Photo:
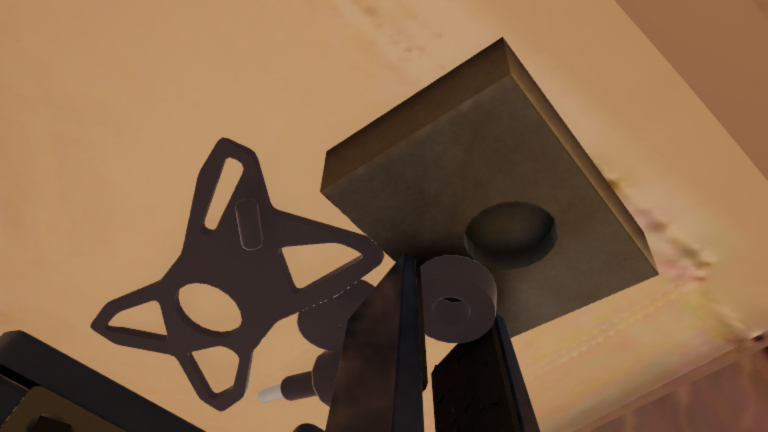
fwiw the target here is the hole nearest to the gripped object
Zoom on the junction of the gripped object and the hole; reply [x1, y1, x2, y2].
[290, 72, 650, 432]
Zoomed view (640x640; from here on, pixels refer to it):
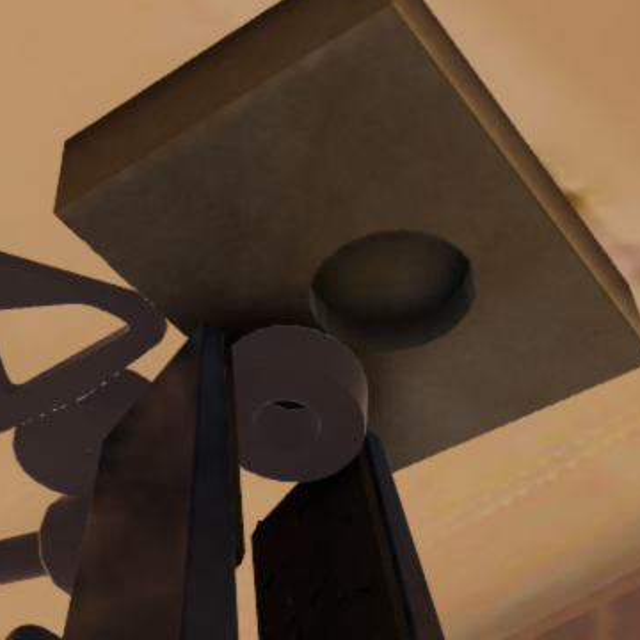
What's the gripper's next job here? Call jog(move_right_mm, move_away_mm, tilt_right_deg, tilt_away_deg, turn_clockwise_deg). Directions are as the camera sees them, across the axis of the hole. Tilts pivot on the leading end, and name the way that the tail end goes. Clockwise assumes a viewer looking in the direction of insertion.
jog(16.2, -13.6, 6, 8, 0)
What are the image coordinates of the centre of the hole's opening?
(392, 293)
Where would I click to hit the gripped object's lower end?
(291, 383)
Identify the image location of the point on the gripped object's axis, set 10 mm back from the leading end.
(286, 427)
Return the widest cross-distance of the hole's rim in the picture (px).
169 px
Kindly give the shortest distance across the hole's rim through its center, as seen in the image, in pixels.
120 px
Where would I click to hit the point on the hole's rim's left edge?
(308, 301)
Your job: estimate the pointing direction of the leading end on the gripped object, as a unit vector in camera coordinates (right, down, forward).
[0.16, -0.57, 0.81]
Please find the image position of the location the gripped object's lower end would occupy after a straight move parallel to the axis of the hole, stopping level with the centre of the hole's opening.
(290, 367)
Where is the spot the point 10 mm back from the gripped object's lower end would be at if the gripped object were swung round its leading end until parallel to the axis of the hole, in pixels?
(294, 433)
